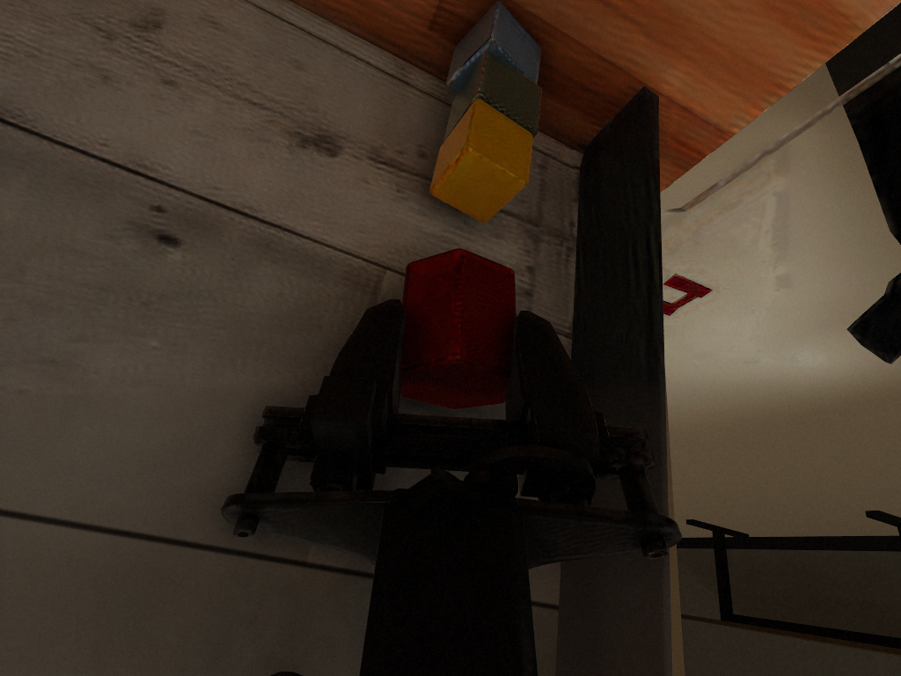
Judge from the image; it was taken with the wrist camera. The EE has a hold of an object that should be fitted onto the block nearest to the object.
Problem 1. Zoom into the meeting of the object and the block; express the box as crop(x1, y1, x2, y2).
crop(220, 30, 650, 460)
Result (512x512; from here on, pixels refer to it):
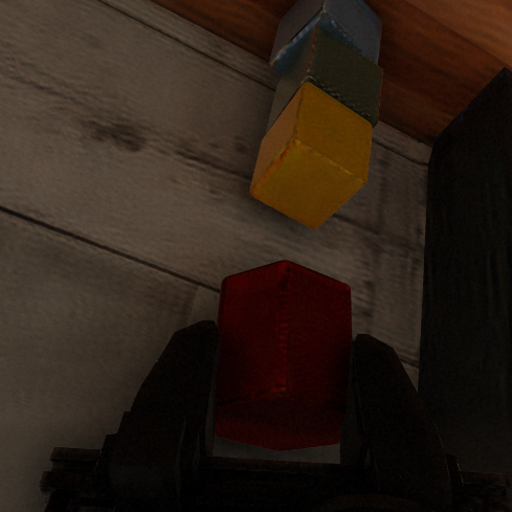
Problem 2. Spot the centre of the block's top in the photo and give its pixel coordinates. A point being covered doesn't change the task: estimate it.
(305, 190)
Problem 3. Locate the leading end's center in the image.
(284, 302)
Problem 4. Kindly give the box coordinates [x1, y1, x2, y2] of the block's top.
[248, 140, 366, 232]
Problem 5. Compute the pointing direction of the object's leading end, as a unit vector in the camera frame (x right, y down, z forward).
[0.04, -0.88, 0.47]
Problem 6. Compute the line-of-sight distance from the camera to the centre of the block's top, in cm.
19.2 cm
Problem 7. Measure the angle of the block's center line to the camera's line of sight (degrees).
45 deg
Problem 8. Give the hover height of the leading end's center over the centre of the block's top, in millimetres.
41.7 mm
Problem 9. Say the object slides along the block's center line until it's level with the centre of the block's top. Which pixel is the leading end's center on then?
(302, 201)
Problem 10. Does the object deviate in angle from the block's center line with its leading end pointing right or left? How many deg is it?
left, 6 deg
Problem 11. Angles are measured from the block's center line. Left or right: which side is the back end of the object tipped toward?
Right
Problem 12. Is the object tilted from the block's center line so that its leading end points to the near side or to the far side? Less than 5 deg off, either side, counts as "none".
none
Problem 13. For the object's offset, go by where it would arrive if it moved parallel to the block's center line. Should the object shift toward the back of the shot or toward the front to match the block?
Toward the front
